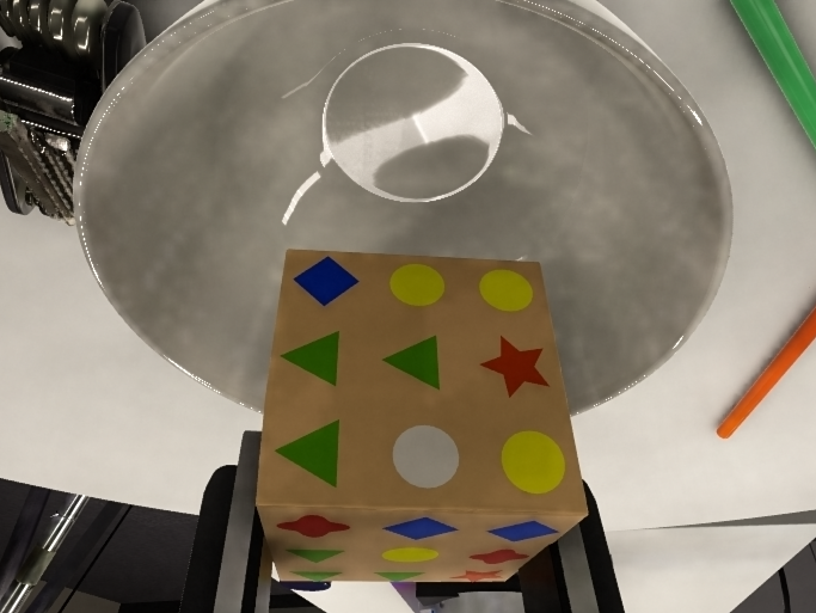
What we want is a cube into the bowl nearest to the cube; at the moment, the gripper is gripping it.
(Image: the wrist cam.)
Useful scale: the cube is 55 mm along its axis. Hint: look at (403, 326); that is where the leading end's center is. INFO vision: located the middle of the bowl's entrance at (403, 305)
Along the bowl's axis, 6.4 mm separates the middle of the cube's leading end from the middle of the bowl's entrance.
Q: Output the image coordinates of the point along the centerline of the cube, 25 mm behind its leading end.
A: (406, 416)

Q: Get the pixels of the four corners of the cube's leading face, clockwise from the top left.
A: (285, 244), (540, 257), (486, 383), (300, 378)

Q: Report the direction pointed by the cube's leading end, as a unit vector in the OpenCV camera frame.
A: [-0.02, -0.83, 0.56]

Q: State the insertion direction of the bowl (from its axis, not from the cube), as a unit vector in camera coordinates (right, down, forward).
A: [0.04, -0.81, 0.59]

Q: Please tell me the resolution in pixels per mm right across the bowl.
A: 3.9

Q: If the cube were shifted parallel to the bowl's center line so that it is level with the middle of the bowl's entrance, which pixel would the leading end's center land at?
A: (404, 306)

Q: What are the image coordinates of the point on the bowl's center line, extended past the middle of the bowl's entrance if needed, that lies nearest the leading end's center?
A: (402, 325)

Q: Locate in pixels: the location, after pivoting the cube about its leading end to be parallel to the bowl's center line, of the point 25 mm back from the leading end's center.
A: (398, 414)

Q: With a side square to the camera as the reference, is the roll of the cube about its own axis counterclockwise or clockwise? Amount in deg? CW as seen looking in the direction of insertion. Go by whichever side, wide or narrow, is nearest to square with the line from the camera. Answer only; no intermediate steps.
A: 6 deg clockwise

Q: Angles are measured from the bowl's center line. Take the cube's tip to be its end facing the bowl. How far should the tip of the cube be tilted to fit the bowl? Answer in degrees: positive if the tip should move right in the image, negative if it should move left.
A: +4°

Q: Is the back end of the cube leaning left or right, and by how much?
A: Right, 4°

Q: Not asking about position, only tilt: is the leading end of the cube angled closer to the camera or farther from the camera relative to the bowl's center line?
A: closer

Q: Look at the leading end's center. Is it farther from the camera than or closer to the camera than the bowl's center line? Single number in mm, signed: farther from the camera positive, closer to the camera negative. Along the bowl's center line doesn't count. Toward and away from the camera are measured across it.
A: 0.3
